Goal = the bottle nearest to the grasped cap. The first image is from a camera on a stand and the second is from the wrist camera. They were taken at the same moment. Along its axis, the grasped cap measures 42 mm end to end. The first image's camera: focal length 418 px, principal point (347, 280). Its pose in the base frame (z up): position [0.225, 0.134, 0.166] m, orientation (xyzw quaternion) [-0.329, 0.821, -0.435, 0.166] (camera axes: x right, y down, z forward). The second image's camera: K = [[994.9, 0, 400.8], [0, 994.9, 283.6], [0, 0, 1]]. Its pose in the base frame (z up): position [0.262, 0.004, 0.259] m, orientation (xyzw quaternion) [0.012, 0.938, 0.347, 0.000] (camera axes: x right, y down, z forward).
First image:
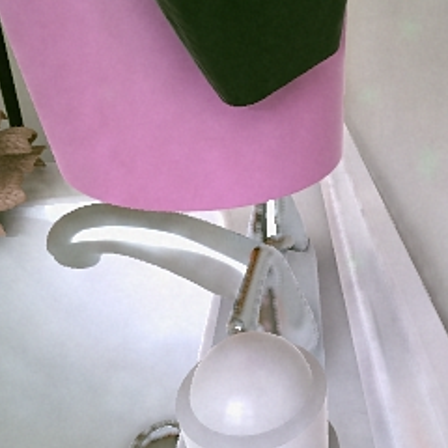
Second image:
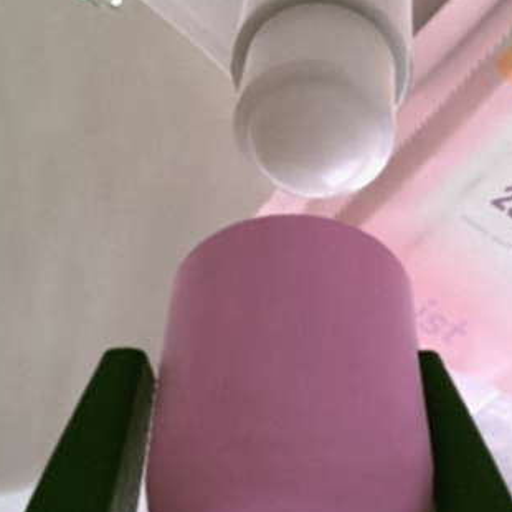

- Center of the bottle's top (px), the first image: (246, 348)
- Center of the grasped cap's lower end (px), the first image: (211, 148)
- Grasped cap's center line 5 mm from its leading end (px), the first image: (205, 111)
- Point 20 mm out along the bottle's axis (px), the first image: (231, 258)
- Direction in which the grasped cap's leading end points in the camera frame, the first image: [-0.04, 0.78, 0.62]
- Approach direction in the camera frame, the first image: [-0.01, 0.82, 0.57]
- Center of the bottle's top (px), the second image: (310, 166)
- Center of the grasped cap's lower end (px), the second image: (293, 309)
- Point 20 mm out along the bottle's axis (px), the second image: (303, 234)
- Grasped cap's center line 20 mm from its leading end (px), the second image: (292, 410)
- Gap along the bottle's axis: 38 mm
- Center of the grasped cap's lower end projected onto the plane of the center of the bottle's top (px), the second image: (308, 167)
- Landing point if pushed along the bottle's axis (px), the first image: (245, 347)
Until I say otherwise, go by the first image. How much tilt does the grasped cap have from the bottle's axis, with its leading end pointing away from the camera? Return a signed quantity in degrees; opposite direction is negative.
4
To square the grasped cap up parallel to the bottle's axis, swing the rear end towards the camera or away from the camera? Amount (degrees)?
4° away
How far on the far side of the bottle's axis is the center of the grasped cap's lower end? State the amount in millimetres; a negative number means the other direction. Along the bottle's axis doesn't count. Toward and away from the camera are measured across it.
0
